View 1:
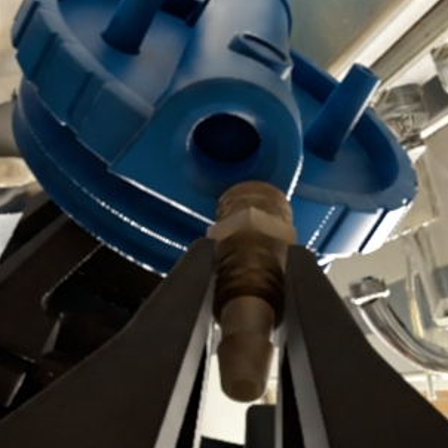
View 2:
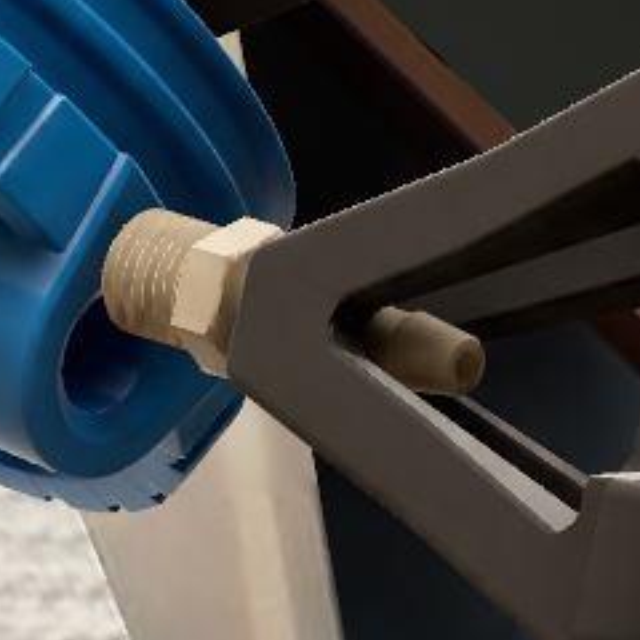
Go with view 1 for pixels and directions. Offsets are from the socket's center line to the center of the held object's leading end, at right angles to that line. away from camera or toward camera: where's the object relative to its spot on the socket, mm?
away from camera, 9.3 mm

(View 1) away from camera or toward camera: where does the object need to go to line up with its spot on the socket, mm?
toward camera, 9.3 mm

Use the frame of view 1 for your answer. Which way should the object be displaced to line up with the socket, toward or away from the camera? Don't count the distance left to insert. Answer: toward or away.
toward

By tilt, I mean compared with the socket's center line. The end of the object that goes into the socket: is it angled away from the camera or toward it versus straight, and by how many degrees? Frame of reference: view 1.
Toward the camera, 3.8°

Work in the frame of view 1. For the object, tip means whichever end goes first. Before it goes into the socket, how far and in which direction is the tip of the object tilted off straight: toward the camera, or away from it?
3.8° toward the camera

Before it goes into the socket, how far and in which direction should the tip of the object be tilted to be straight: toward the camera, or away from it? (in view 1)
3.8° away from the camera

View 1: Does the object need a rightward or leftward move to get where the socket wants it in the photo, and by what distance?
Leftward, 6.4 mm

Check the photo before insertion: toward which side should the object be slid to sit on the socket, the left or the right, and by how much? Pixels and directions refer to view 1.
The left, 6.4 mm

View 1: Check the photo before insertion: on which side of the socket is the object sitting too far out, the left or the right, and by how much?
The right, 6.4 mm
